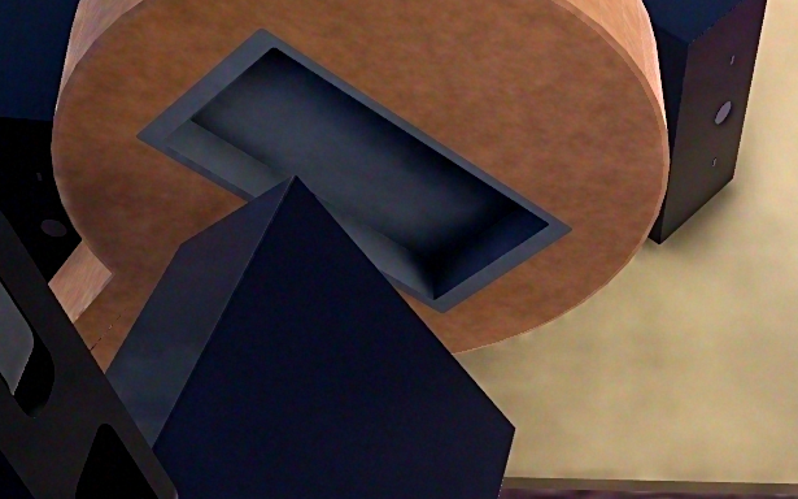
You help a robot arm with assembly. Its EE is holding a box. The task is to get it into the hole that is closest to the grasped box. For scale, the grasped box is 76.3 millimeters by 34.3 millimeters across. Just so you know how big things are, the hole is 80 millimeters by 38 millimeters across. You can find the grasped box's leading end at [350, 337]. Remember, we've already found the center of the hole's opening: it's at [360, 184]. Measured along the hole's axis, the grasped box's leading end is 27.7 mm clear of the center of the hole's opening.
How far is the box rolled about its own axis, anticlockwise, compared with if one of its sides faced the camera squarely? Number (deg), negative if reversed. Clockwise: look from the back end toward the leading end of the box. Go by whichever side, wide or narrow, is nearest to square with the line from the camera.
-32.6

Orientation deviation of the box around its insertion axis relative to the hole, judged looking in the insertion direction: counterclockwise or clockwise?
clockwise

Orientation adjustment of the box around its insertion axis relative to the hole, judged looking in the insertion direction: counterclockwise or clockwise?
counterclockwise

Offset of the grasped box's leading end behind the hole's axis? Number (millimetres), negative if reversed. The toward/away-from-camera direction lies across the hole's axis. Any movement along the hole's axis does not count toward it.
18.7

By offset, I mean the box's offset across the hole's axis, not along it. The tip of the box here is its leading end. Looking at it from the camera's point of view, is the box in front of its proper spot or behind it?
behind

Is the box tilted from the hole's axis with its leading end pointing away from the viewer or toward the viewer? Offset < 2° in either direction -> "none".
Away

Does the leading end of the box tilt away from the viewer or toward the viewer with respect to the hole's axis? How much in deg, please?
Away, 15.2°

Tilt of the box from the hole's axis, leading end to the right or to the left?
Right
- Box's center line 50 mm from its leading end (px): [287, 492]
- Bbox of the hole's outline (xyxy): [160, 46, 550, 300]
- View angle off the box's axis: 39.9°
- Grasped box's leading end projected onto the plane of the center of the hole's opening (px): [353, 239]
